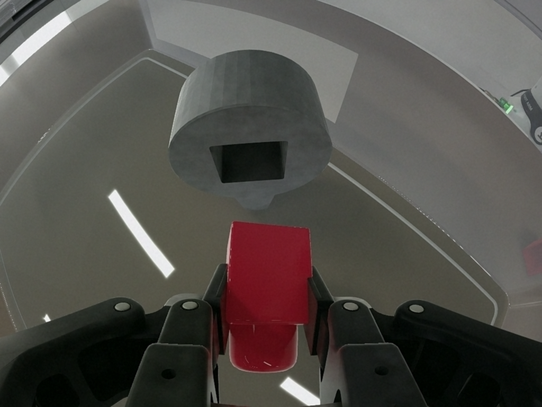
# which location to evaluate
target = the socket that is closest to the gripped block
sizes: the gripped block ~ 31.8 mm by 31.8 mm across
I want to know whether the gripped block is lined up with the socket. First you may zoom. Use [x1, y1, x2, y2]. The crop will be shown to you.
[90, 77, 420, 407]
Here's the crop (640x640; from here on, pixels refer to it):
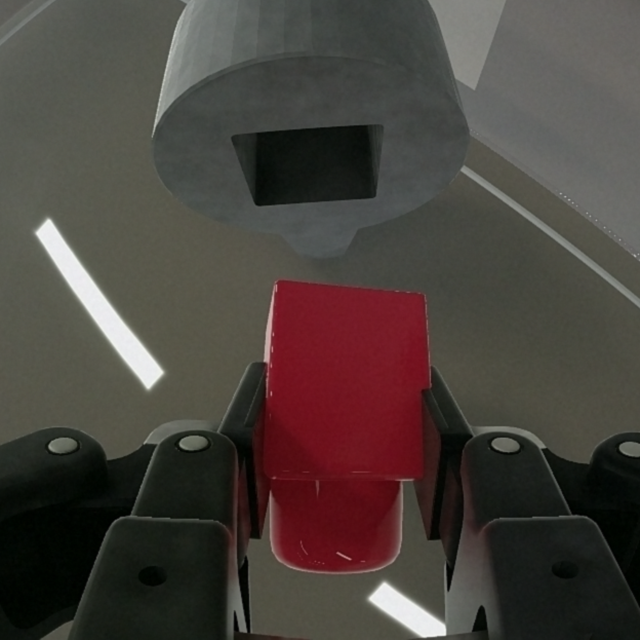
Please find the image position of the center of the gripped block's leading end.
(338, 314)
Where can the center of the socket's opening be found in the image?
(311, 169)
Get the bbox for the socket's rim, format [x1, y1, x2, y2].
[229, 123, 384, 206]
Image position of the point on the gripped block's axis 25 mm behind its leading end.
(336, 421)
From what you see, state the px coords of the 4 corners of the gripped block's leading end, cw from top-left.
(275, 278), (427, 293), (384, 339), (266, 329)
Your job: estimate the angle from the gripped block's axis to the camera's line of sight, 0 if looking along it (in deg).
69
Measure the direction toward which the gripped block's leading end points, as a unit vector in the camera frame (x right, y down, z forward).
[0.00, -0.87, 0.50]
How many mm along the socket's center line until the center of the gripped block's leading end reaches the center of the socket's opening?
34 mm
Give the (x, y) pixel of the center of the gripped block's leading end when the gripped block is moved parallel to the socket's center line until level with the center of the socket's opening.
(329, 187)
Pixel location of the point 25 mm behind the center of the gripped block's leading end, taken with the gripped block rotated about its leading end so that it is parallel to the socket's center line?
(346, 422)
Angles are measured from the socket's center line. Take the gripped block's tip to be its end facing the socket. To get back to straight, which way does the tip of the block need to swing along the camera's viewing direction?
Toward the camera
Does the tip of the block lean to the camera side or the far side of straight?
It leans to the far side, by 7°.
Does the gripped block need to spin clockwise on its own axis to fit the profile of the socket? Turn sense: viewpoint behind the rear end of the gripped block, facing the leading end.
No
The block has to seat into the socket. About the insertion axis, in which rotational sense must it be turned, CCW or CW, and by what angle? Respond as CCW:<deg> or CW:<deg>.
CCW:13
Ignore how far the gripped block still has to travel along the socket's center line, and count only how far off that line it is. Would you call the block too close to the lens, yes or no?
No
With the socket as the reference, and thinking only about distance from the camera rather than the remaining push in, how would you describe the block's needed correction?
Closer to the camera
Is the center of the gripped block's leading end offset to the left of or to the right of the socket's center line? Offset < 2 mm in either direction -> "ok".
Right
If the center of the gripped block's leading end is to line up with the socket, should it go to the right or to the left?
Left
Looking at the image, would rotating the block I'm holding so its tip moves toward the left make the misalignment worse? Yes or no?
No
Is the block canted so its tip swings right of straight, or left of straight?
Right
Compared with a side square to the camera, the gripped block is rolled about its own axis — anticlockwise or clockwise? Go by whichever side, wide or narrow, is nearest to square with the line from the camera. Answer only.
Clockwise
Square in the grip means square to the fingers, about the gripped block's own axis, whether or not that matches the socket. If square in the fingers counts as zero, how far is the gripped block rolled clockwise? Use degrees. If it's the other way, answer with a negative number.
11
